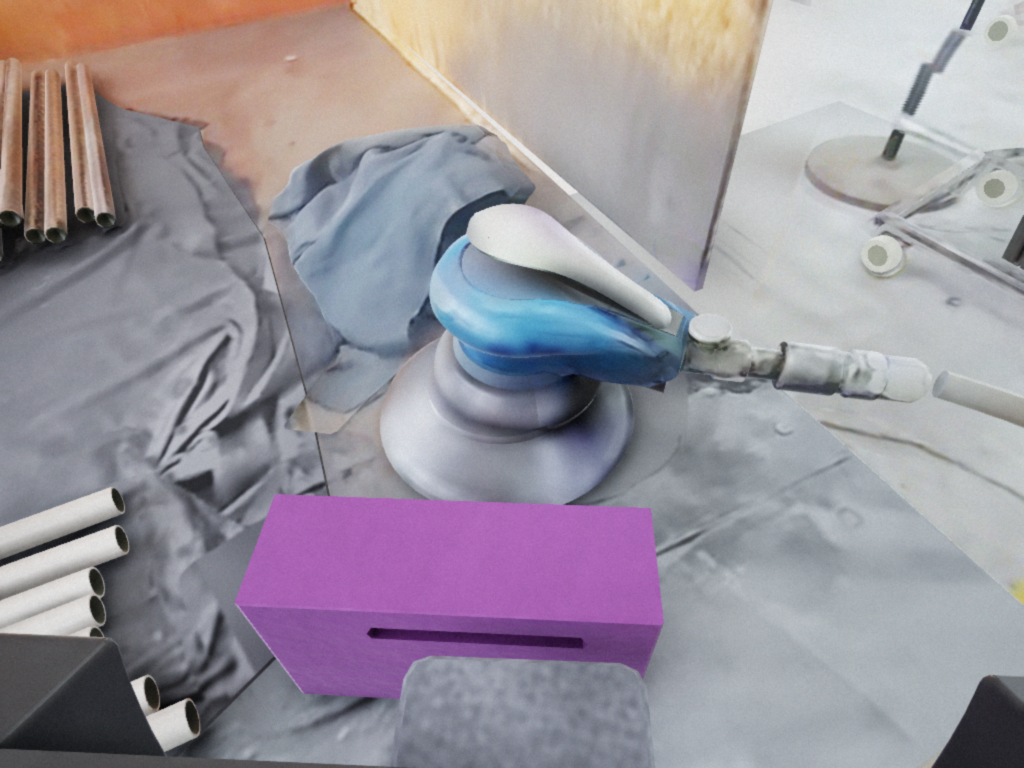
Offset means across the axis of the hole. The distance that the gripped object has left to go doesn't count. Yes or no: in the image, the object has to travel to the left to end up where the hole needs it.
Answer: Yes
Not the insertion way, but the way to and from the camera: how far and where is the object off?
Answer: 14.6 mm too close to the camera
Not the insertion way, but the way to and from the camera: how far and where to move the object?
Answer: 14.6 mm farther from the camera
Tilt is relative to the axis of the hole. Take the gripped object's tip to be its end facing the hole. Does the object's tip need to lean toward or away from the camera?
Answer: It needs to lean toward the camera.
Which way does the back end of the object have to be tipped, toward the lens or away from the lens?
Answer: Away from the lens
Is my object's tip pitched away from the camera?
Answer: Yes.
